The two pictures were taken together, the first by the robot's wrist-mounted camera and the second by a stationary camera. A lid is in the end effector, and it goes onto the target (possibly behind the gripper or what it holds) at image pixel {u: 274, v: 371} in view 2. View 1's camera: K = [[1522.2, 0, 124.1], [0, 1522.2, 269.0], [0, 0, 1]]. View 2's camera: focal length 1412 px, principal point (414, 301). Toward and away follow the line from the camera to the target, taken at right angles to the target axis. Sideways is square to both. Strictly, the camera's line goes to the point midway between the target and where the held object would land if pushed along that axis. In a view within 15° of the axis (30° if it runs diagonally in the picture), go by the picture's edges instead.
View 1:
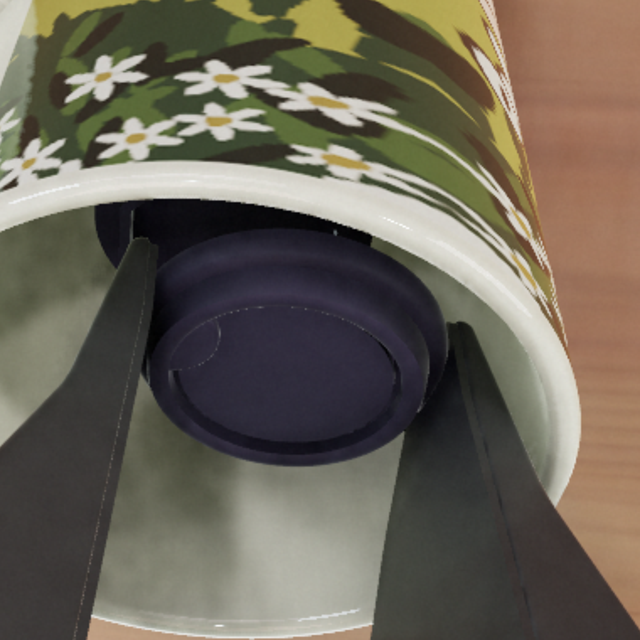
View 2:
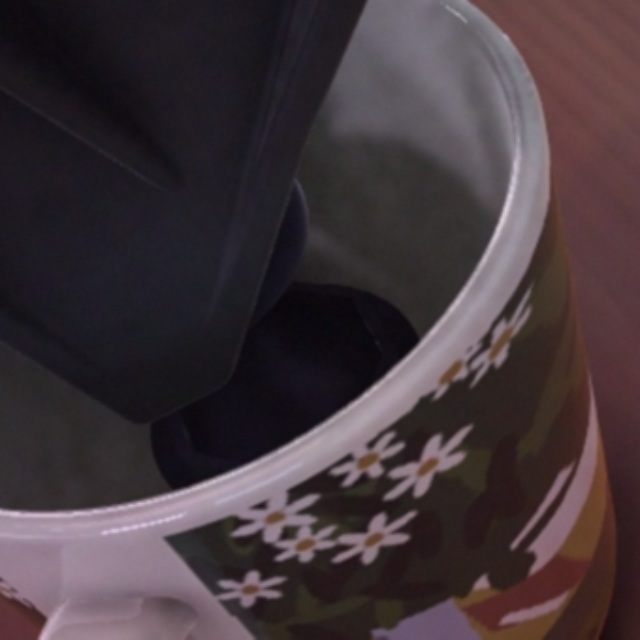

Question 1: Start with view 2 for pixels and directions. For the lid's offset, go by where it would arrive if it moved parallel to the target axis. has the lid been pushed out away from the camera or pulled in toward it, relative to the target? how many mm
pushed out away from the camera, 7.7 mm

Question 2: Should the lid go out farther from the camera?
No

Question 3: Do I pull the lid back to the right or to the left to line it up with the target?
right

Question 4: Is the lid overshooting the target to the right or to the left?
left
